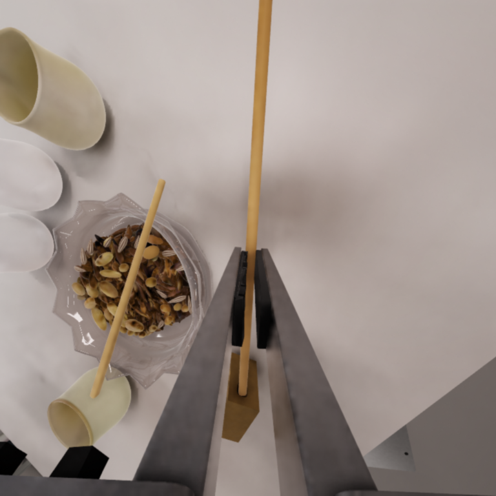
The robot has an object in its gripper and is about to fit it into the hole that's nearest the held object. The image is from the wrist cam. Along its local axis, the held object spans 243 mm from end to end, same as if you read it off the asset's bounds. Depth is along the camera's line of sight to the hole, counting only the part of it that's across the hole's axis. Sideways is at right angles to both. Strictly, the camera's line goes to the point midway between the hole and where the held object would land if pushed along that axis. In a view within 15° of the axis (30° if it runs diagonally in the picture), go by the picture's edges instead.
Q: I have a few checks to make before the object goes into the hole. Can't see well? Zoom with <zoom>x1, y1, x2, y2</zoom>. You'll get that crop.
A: <zoom>210, 350, 310, 450</zoom>
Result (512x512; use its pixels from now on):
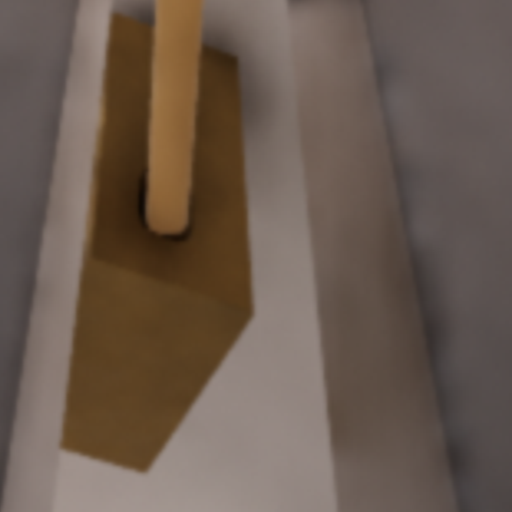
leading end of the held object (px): (167, 212)
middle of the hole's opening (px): (166, 203)
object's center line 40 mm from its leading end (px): (176, 44)
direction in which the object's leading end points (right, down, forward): [-0.05, 0.94, 0.34]
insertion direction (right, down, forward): [-0.42, 0.88, 0.23]
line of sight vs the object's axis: 28.4°
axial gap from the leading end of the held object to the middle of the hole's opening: 2.0 mm
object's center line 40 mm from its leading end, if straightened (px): (272, 41)
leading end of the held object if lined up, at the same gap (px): (171, 195)
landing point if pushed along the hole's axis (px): (162, 220)

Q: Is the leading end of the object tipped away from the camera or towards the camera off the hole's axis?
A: away

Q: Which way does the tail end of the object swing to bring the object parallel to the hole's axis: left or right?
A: right

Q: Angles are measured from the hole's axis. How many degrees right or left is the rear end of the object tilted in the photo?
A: 16.1° left.

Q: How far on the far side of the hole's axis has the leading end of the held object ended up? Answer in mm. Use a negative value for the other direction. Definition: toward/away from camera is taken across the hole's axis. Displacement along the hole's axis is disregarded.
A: -2.7

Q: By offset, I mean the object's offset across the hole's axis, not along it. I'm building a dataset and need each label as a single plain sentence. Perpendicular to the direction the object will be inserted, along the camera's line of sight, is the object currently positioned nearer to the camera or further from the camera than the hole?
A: It is positioned nearer to the camera.
